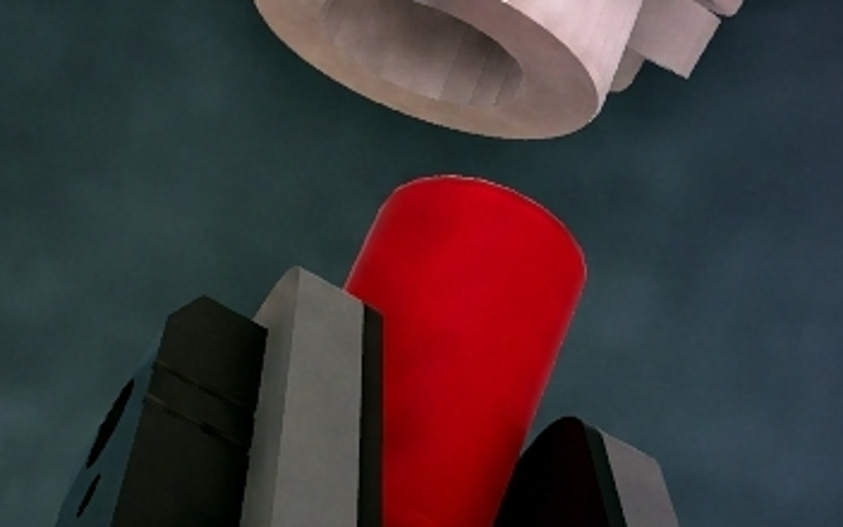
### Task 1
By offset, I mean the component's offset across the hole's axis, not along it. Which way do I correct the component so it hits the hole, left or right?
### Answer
left

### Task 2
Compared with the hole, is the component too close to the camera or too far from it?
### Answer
Too close

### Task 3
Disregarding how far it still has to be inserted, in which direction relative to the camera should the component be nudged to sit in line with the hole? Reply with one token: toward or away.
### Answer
away

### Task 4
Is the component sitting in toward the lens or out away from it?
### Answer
in

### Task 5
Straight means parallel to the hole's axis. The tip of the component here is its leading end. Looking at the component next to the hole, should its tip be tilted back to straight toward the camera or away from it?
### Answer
Its tip should be tilted back toward the camera.

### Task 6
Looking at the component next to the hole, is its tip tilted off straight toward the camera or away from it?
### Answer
Its tip is tilted off away from the camera.

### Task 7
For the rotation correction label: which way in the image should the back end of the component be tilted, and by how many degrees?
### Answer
Right, 2°

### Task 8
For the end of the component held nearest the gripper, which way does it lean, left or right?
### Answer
left

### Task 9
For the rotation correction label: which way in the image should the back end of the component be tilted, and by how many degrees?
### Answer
Right, 2°
